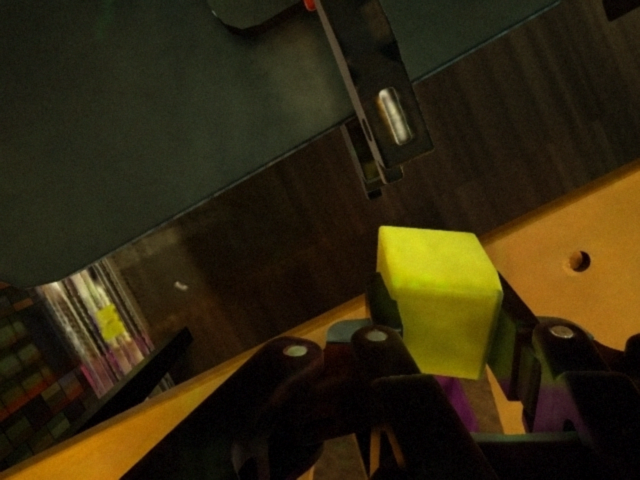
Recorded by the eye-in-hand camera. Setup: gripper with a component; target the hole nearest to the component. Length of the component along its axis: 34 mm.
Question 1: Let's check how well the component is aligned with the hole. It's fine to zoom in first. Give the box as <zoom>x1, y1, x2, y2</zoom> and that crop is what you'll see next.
<zoom>290, 160, 590, 460</zoom>
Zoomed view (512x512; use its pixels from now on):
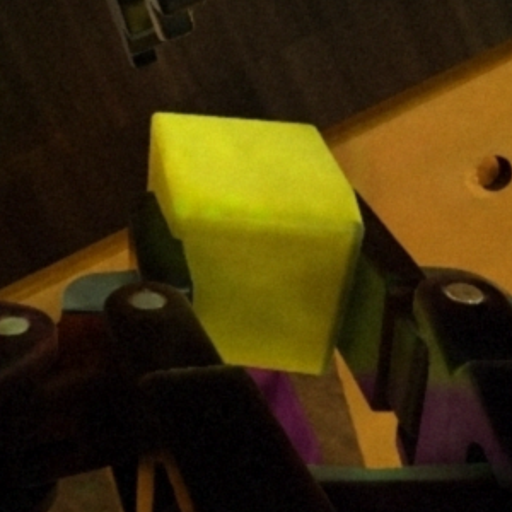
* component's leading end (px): (229, 310)
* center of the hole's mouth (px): (220, 418)
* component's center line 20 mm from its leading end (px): (240, 229)
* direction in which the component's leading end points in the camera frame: [0.01, 0.82, 0.58]
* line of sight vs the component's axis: 45°
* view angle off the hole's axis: 46°
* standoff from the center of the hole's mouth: 25 mm
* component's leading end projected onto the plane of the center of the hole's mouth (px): (221, 412)
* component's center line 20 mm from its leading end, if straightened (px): (236, 219)
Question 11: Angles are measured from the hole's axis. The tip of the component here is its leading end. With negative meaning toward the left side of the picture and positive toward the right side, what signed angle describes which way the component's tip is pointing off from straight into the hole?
-3°
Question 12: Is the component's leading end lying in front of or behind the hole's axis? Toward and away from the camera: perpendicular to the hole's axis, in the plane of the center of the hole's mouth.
behind
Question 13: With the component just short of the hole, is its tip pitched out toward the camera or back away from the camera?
Back away from the camera
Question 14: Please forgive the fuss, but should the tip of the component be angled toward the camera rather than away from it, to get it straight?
Yes
